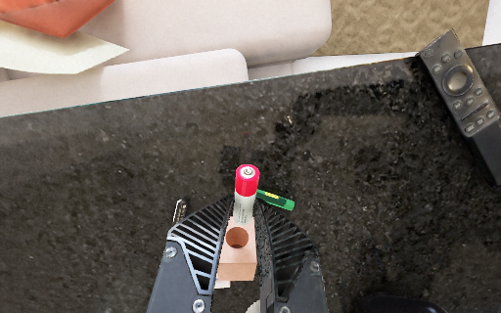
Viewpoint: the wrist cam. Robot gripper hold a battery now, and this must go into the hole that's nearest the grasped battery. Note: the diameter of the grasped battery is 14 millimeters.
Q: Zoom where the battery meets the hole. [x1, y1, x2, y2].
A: [160, 130, 290, 260]
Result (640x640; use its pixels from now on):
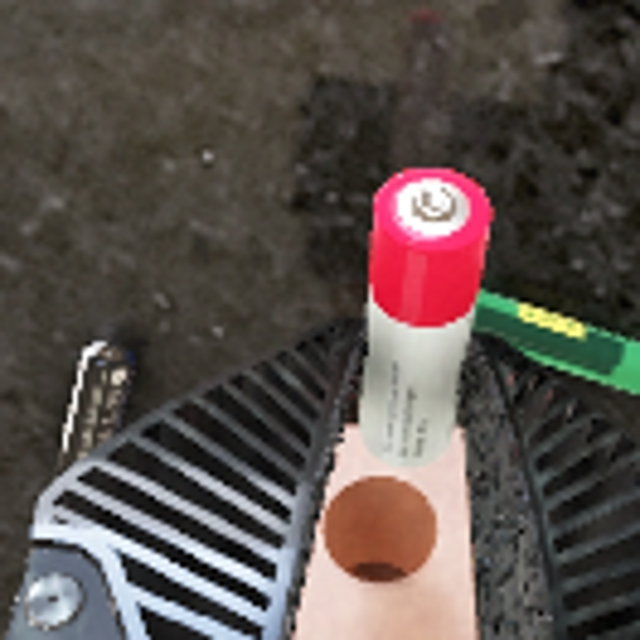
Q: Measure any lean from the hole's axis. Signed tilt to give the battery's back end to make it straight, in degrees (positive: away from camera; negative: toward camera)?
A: +2°
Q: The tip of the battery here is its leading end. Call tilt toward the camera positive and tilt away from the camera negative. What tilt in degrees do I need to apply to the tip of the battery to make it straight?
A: +2°
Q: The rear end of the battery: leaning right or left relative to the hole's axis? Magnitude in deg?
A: 1 degree right
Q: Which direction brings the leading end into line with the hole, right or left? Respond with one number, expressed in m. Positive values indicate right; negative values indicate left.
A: -0.0028
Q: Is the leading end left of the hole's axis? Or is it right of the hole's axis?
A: right
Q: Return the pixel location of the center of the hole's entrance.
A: (380, 527)
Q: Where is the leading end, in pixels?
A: (406, 428)
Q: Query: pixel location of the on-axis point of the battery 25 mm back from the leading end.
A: (418, 328)
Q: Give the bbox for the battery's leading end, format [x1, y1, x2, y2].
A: [359, 388, 453, 470]
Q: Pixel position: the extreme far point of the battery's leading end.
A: (409, 388)
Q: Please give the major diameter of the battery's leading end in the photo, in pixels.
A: 94
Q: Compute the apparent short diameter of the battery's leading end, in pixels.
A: 82
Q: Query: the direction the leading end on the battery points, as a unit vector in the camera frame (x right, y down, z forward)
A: [-0.09, 0.73, 0.68]
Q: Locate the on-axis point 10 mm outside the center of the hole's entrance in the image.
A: (382, 495)
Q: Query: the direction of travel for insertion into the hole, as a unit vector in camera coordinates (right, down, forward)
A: [-0.08, 0.76, 0.65]
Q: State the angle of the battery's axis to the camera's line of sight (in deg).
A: 32
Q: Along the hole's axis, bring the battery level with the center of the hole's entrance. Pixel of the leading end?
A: (396, 532)
